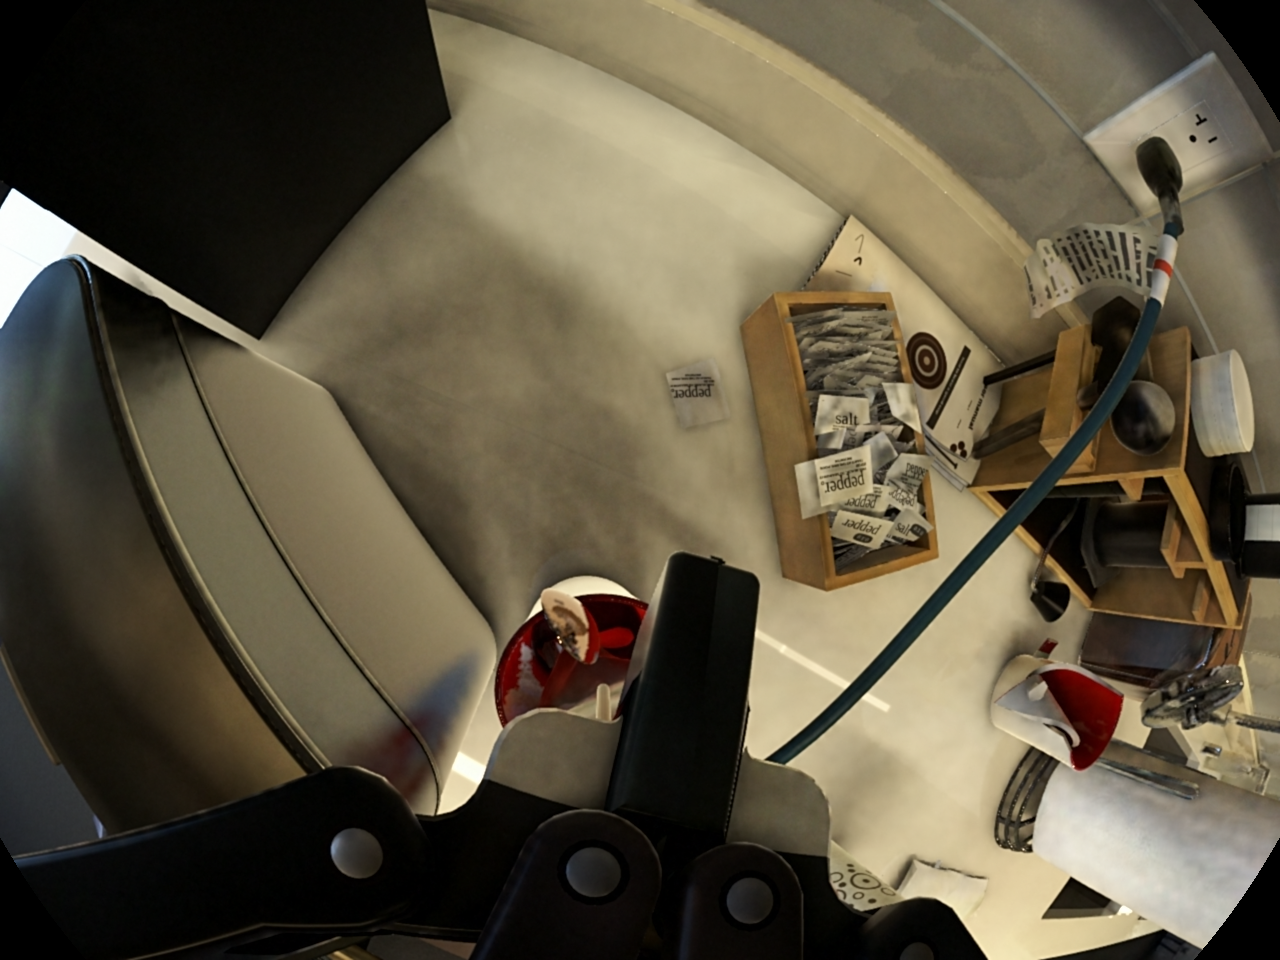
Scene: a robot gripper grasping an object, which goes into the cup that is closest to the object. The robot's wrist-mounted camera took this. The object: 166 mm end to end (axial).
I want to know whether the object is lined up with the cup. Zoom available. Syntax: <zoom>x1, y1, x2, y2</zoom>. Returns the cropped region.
<zoom>410, 500, 780, 870</zoom>
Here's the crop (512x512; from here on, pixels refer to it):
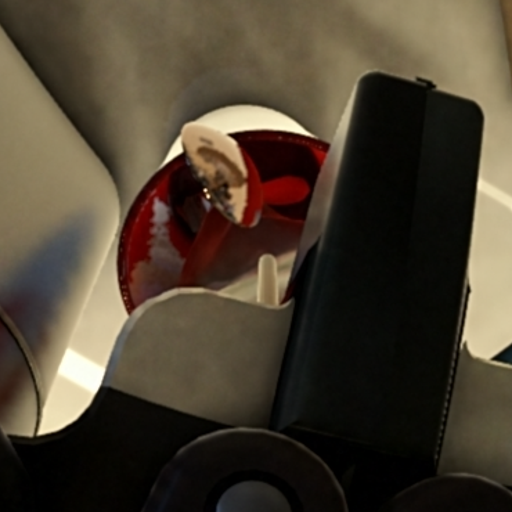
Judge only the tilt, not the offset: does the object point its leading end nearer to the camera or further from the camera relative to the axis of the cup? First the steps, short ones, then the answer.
If it were straight, the object would be seen about 21° from end-on
It's seen about 12° from end-on
Its back end leans 21 - 12 = 9° nearer to the camera, so its leading end points further from the camera
Answer: Further
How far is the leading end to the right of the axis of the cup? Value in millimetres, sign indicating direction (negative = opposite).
1.5
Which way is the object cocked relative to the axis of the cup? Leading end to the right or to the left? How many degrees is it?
Right, 3°
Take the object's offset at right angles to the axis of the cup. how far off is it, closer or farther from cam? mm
closer, 6.2 mm
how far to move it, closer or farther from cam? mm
farther, 6.2 mm
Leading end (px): [267, 261]
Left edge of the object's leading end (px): [259, 262]
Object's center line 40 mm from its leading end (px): [267, 295]
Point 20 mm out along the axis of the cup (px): [270, 298]
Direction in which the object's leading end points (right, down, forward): [-0.07, 0.20, 0.98]
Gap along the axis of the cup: 7.0 mm
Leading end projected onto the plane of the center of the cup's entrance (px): [265, 253]
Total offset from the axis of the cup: 6.4 mm
